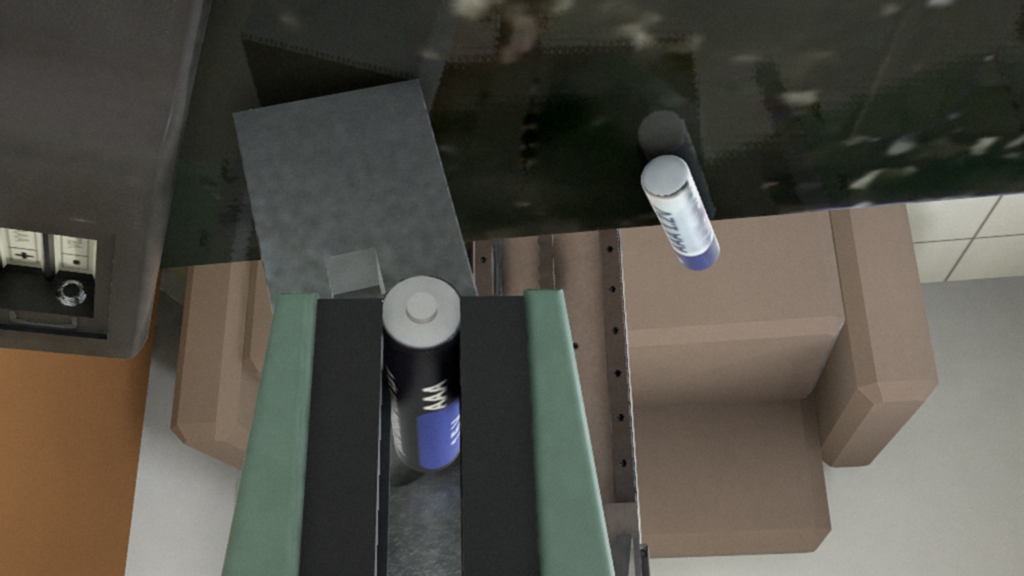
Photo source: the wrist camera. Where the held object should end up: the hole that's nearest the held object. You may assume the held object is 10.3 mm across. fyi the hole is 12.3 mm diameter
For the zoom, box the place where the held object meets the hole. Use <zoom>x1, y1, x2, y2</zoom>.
<zoom>320, 300, 560, 540</zoom>
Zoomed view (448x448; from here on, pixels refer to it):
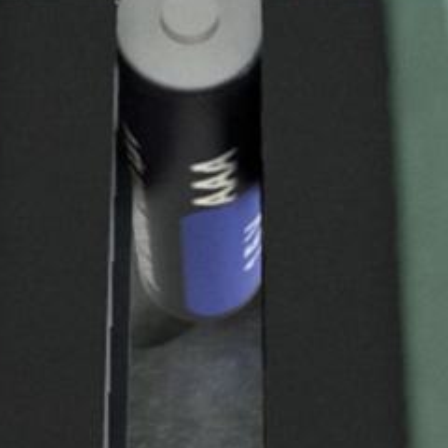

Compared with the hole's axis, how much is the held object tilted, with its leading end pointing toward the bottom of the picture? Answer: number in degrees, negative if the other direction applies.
8

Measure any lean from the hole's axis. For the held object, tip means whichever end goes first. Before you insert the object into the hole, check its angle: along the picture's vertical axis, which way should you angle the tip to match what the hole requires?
Up
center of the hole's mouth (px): [139, 275]
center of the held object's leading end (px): [202, 266]
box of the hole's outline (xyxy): [65, 204, 212, 348]
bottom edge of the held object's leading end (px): [200, 326]
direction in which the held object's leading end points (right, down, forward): [-0.06, 0.49, 0.87]

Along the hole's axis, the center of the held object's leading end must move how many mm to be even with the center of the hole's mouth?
Can't tell exactly when looking along the axis: about 0 to 10 mm. A side view would help.
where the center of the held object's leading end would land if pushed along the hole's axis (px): [202, 274]
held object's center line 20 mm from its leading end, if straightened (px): [202, 205]
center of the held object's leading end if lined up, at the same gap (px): [138, 267]
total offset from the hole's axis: 5.3 mm
